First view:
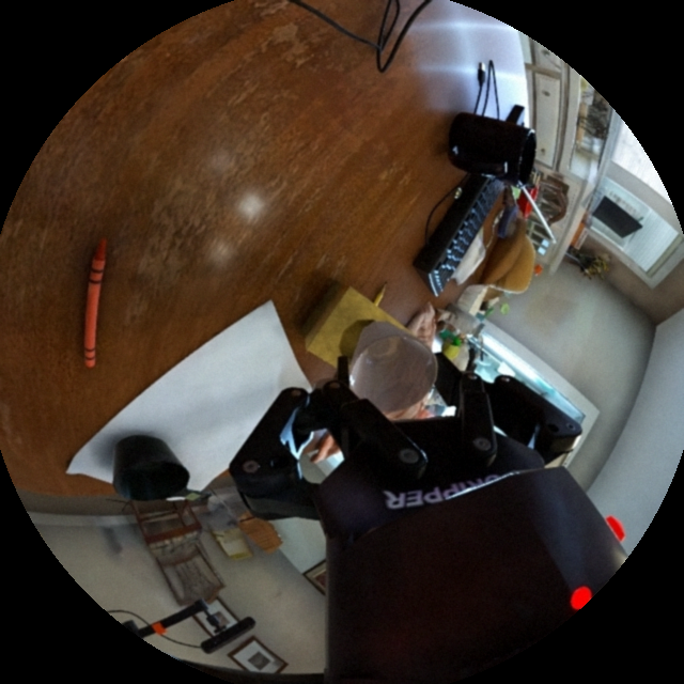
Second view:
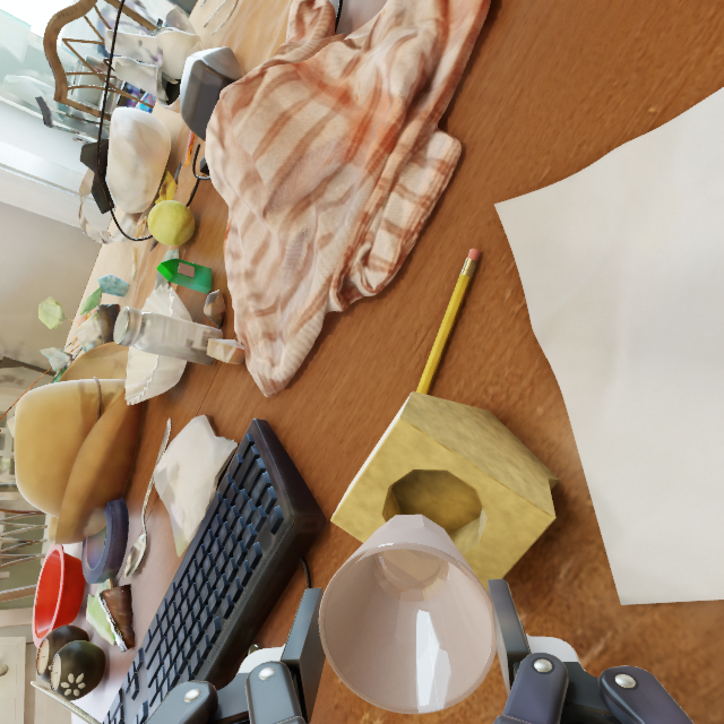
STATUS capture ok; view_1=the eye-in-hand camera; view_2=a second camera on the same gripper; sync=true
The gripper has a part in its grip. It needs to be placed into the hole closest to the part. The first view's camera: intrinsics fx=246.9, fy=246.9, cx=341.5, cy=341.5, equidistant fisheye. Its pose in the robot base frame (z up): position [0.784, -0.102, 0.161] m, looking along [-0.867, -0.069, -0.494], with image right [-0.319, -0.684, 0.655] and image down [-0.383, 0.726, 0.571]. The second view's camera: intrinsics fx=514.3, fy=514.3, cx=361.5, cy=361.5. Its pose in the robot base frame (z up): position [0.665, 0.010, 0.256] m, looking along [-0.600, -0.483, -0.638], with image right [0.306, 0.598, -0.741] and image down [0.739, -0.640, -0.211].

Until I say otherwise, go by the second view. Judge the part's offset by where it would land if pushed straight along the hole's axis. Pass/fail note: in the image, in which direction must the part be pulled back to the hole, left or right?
Right
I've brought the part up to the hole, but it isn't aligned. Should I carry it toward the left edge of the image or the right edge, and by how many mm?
The right edge, 5.6 mm
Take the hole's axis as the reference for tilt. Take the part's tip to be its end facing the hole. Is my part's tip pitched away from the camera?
Yes.
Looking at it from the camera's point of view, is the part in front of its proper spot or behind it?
behind
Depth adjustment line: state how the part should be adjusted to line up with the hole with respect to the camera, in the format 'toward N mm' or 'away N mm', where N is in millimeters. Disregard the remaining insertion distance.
toward 10.3 mm
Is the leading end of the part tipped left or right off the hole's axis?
Left
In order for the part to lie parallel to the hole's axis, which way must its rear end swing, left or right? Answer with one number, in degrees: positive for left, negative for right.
4.9
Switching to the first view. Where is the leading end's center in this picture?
[379, 340]
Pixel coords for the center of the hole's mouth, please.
[365, 345]
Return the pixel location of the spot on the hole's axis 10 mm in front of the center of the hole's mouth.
[368, 348]
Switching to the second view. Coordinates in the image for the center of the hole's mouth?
[433, 515]
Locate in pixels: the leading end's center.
[411, 551]
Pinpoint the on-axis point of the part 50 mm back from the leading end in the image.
[407, 617]
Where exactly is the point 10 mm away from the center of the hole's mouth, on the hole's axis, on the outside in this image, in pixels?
[430, 527]
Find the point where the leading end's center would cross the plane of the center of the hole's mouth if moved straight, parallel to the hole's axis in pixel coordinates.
[416, 531]
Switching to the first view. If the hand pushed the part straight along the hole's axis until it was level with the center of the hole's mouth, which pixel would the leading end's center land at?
[374, 335]
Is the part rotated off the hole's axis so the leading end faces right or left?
Right
